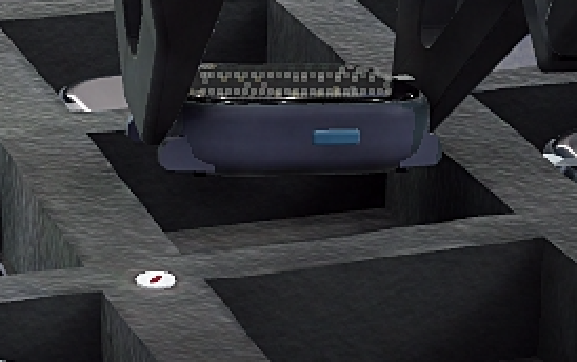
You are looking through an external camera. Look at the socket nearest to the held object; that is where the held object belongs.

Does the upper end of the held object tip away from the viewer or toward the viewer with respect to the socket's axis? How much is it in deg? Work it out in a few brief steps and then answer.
If it were straight, the held object would be seen about 69° from end-on
It's seen about 79° from end-on
Its upper end leans 79 - 69 = 10° away from the viewer, so its leading end points toward the viewer
So: away, 10°
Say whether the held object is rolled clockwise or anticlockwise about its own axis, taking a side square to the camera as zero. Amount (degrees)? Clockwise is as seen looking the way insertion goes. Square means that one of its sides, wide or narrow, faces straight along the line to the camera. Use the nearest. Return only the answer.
anticlockwise, 16°
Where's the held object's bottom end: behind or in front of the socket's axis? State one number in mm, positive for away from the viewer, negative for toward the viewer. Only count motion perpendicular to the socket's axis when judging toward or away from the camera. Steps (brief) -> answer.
Leading end at (280, 163), socket at (292, 173)
Gap along the axis ≈ 2.7 mm
Pushed straight in, it lands at (279, 178)
Its miss has a component of 4.9 px toward the viewer
Scale that way ≈ 2.12 px/mm
Offset = 4.9 / 2.12 = 2.3 mm
So: -2.3
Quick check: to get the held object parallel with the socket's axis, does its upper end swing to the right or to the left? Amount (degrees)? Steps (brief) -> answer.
Leading end at (280, 163)
10 mm back along its center line: (282, 104)
If it were straight, that would be at (281, 107)
The difference has a component of 1.0 px to the right
At about 5.96 px/mm, that's 1.0 / 5.96 = 0.2 mm
Its upper end leans asin(0.2 / 10) = 1° that way, so its leading end points to the left
So: left, 1°
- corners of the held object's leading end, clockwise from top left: (148, 147), (361, 143), (418, 179), (191, 184)
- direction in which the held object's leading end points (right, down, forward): [-0.02, 0.96, 0.27]
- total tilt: 10°
